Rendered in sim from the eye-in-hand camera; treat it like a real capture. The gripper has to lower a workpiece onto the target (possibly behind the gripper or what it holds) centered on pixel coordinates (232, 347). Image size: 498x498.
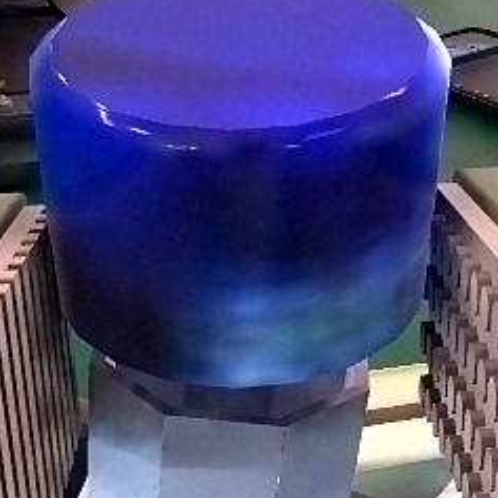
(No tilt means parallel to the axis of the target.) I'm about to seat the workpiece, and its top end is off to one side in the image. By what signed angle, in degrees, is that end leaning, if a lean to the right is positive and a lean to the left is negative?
-5°
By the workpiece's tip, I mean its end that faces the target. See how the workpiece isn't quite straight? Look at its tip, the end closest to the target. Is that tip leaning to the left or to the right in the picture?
Right
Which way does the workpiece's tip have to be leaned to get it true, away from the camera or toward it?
Toward
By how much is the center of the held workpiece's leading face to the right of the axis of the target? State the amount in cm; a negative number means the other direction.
0.00
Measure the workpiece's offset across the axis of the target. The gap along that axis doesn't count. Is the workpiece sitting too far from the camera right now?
No
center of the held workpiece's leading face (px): [239, 274]
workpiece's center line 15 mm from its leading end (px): [239, 119]
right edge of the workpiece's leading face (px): [426, 278]
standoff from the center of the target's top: 0.89 cm
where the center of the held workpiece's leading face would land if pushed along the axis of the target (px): [231, 358]
